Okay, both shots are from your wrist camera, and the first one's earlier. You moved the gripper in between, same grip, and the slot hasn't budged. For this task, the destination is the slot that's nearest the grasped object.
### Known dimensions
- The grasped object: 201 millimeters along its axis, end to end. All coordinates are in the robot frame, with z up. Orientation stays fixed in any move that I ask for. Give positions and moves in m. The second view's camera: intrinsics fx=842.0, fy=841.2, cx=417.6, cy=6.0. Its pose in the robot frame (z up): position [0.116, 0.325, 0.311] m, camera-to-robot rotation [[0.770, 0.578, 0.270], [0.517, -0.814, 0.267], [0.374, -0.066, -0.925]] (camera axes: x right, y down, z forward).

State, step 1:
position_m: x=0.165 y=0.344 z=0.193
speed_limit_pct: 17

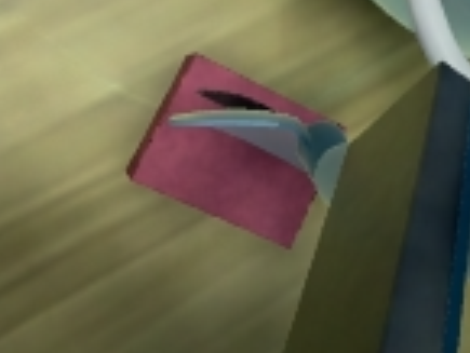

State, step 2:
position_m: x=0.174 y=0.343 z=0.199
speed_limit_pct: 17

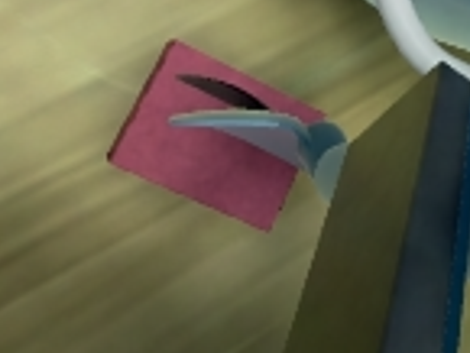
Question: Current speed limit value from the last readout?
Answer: 17%
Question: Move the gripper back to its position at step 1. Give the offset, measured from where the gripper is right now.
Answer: x=-0.009 y=0.001 z=-0.006
